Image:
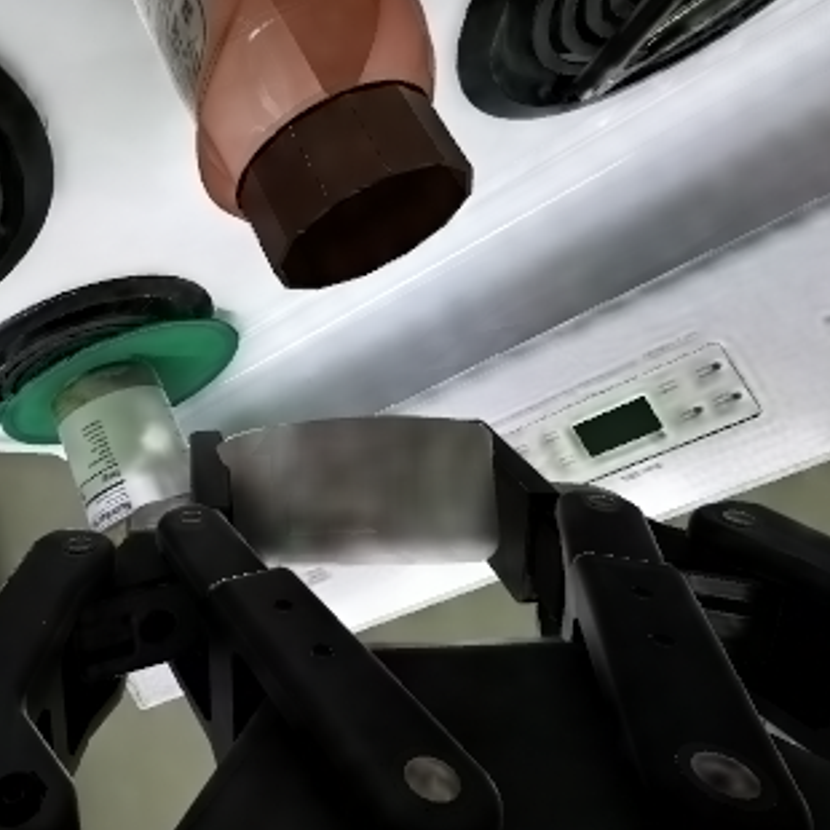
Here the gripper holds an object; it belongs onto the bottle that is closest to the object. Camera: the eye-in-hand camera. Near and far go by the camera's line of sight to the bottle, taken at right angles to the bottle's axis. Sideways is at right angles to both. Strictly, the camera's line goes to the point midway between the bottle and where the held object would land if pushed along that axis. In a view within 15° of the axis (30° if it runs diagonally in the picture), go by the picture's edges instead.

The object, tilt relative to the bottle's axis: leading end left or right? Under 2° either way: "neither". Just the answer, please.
right
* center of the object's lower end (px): (347, 442)
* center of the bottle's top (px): (373, 232)
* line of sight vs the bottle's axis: 68°
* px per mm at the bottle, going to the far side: 1.7
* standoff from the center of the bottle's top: 40.8 mm
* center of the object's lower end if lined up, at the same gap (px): (463, 395)
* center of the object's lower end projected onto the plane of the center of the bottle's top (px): (269, 278)
